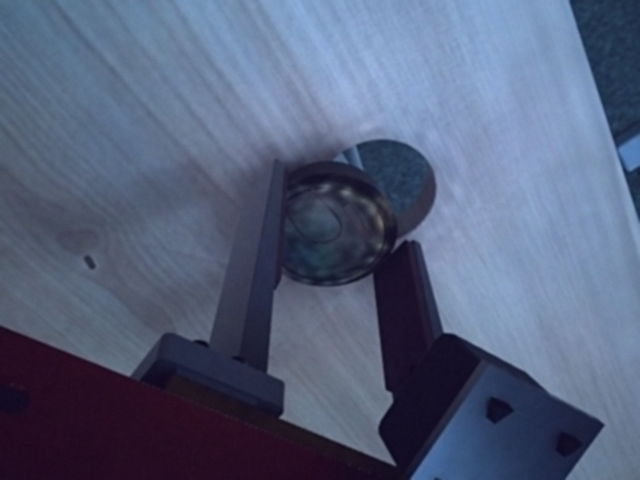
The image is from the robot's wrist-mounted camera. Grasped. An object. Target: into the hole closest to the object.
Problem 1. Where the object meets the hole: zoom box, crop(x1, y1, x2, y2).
crop(150, 30, 520, 400)
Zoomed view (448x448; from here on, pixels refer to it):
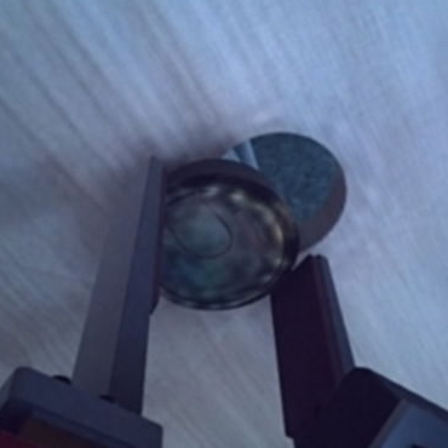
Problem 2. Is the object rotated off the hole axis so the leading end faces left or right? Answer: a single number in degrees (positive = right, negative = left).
5
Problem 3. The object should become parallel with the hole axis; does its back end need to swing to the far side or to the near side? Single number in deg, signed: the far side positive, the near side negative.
-3
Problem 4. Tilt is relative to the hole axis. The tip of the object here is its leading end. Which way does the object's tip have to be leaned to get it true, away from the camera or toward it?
Away
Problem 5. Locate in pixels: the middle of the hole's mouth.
(274, 200)
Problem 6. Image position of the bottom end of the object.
(215, 218)
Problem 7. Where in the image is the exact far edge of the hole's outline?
(287, 258)
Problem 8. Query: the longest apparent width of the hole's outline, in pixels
146 px
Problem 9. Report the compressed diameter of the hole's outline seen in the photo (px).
124 px
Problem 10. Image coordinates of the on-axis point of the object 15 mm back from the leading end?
(216, 249)
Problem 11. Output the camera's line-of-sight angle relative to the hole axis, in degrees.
31°
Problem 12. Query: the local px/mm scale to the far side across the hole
2.8
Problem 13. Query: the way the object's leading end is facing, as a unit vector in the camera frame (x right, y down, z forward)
[-0.01, -0.62, 0.79]
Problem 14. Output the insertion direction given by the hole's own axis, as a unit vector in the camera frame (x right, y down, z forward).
[-0.08, -0.55, 0.83]
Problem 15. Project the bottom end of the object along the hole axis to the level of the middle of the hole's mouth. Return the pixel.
(213, 208)
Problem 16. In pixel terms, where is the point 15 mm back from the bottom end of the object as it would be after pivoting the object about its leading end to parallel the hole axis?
(219, 245)
